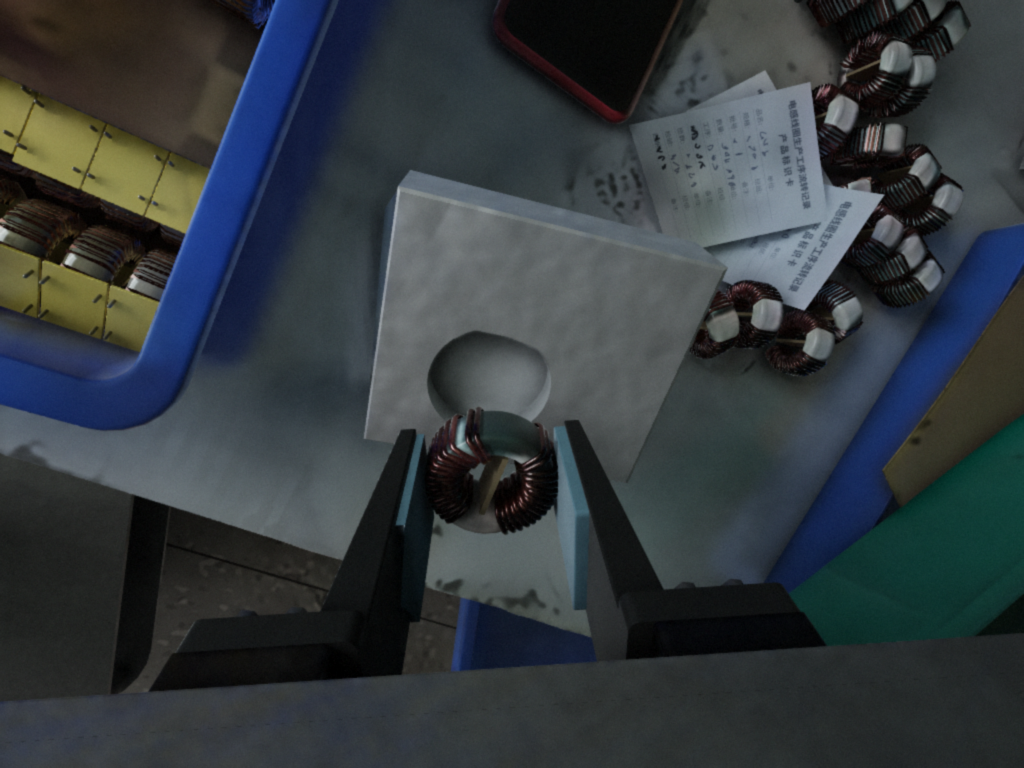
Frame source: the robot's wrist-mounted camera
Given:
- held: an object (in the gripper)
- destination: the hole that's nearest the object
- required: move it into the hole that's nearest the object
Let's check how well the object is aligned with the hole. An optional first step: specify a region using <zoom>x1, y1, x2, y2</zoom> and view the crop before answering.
<zoom>340, 250, 640, 550</zoom>
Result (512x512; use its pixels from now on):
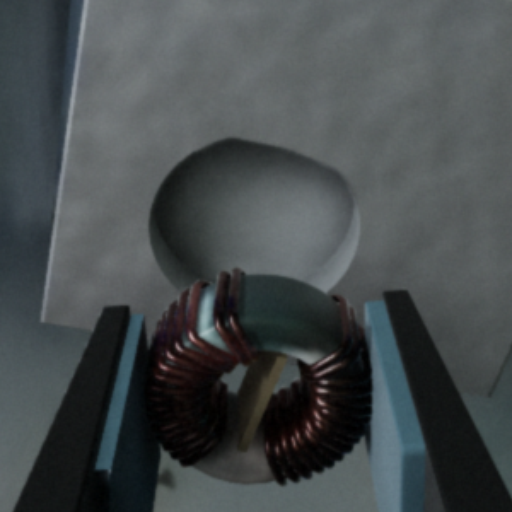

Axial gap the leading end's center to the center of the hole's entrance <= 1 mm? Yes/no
No
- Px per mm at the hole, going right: 5.1
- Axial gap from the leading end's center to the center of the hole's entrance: 29.1 mm

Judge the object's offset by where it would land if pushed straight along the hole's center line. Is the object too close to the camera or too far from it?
Too far

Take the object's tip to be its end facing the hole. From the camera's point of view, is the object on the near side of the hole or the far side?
The far side.
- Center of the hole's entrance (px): [255, 231]
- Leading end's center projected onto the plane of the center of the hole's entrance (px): [257, 255]

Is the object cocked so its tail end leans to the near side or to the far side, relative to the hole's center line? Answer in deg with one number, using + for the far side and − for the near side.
1
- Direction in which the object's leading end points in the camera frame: [-0.05, -0.52, 0.85]
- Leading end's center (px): [258, 345]
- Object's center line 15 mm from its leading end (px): [260, 405]
